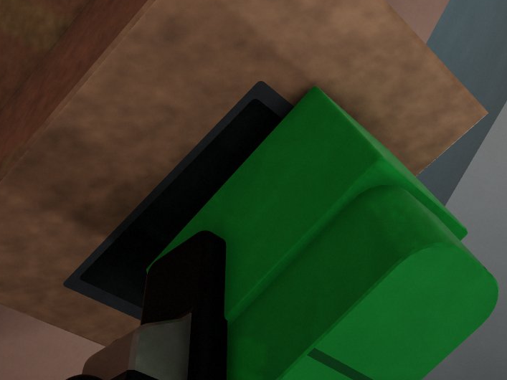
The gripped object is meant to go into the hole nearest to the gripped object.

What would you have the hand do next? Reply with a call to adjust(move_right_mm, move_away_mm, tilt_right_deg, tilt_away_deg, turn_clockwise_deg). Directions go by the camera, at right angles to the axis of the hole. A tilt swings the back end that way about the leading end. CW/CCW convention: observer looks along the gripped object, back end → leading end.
adjust(-14.9, 2.8, -4, 4, 0)

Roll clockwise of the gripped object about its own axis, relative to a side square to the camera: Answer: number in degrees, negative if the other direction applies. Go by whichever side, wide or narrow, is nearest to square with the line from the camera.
-22.9

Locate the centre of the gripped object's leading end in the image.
(270, 210)

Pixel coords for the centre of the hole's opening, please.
(214, 225)

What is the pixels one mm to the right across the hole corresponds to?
3.8

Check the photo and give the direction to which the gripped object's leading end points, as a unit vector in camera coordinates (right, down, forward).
[-0.28, -0.48, 0.83]

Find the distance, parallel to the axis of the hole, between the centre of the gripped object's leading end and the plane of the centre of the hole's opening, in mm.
4.2 mm

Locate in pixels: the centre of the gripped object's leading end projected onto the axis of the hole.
(217, 236)

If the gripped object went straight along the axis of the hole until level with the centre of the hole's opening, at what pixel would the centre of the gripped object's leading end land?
(266, 201)
